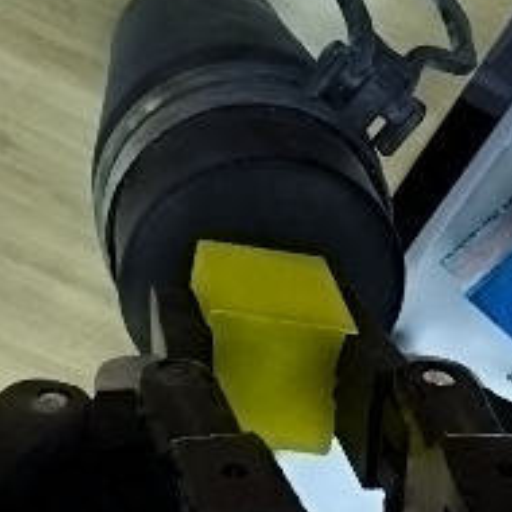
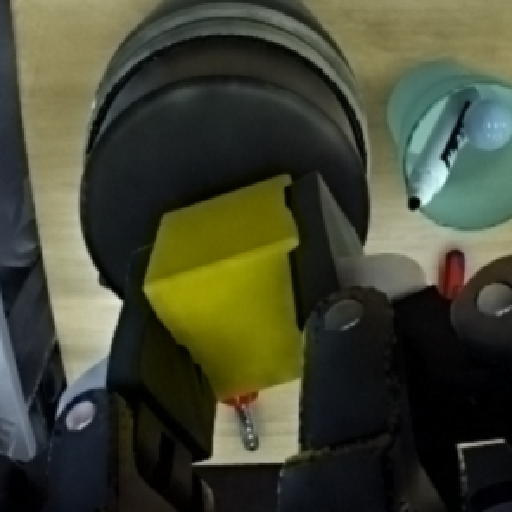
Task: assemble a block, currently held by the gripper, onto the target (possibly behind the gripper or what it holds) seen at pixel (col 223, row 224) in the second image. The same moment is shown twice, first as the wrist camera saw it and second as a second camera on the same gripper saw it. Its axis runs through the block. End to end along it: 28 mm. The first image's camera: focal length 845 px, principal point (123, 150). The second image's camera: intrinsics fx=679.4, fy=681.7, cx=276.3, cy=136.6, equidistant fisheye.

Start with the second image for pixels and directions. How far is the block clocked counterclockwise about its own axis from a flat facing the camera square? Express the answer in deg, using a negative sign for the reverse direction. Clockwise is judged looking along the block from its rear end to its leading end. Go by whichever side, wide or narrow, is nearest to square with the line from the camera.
+20
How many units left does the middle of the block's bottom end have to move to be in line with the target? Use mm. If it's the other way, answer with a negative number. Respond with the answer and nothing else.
+5.3
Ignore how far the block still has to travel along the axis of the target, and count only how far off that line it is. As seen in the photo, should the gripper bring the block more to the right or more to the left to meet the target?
It should bring it more to the left.
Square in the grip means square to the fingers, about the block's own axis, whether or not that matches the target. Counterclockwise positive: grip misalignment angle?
-6°
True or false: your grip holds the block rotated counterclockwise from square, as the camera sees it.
False
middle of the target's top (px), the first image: (263, 294)
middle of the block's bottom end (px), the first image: (250, 303)
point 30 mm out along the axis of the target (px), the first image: (285, 373)
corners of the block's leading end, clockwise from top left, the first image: (197, 237), (325, 253), (299, 366), (177, 352)
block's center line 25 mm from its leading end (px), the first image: (267, 374)
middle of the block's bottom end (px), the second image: (248, 249)
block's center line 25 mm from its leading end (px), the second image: (250, 319)
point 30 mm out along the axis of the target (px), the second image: (219, 300)
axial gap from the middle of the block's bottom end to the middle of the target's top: 9.9 mm
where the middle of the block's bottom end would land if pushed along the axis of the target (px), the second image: (248, 227)
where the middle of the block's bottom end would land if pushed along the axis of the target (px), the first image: (244, 281)
